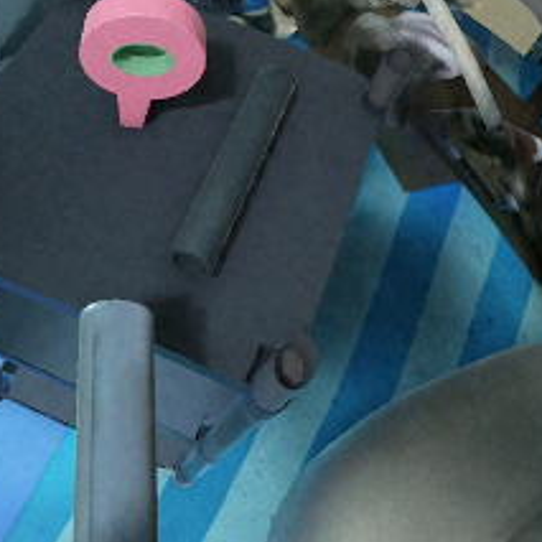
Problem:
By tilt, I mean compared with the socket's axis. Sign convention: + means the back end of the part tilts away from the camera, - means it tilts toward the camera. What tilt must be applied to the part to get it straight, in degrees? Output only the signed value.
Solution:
+16
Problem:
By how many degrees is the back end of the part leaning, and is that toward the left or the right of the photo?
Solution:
5°, toward the right.
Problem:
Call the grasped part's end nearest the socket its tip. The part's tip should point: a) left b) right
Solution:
b
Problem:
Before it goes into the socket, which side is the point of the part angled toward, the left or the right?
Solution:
It's angled toward the left.
